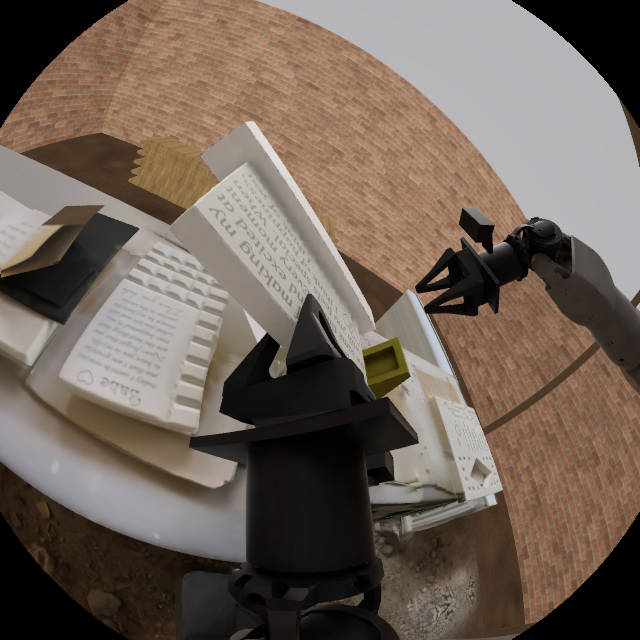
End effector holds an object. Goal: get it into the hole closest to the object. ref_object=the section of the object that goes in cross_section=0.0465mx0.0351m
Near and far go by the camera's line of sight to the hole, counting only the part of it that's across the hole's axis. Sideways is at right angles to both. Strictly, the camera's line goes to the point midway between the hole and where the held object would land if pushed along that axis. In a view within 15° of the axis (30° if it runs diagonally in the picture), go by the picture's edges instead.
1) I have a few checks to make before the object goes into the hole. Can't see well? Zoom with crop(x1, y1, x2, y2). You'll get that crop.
crop(210, 190, 440, 420)
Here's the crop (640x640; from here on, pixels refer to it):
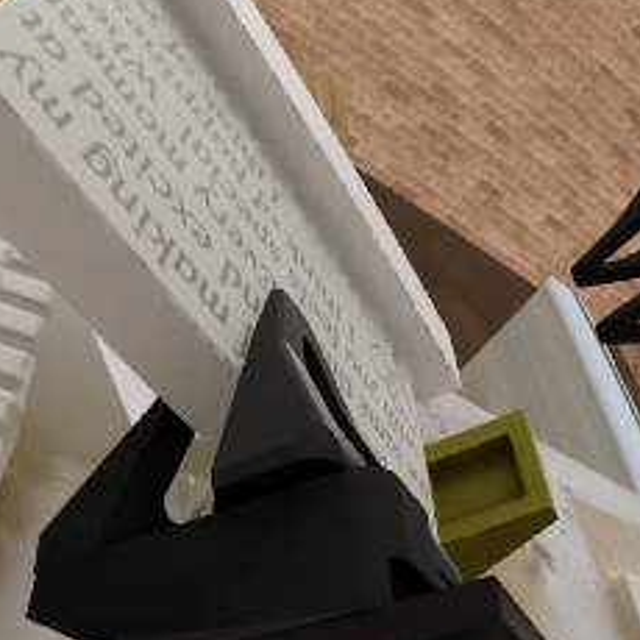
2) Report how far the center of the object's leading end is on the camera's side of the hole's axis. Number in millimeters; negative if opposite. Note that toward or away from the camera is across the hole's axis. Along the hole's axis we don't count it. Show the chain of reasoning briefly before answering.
Leading end at (409, 378), hole at (472, 480)
Gap along the axis ≈ 84.3 mm
Pushed straight in, it lands at (469, 462)
Its miss has a component of 16.6 px further from the camera
Scale that way ≈ 1.52 px/mm
Offset = 16.6 / 1.52 = 10.9 mm
So: -10.9
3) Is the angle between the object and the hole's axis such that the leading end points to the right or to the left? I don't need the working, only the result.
left
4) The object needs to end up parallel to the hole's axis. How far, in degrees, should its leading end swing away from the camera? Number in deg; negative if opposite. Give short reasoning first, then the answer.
Leading end at (409, 378)
50 mm back along its center line: (362, 306)
If it were straight, that would be at (361, 312)
The difference has a component of 4.5 px further from the camera
At about 1.58 px/mm, that's 4.5 / 1.58 = 2.8 mm
Its back end leans asin(2.8 / 50) = 3° that way, so its leading end points nearer to the camera
So: 3
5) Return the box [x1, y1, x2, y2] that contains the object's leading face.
[361, 334, 462, 424]
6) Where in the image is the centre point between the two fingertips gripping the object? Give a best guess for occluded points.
(254, 324)
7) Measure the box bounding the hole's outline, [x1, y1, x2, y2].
[422, 432, 526, 528]
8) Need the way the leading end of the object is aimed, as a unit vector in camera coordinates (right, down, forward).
[0.48, 0.62, 0.62]
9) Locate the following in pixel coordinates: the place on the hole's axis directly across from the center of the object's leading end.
(412, 398)
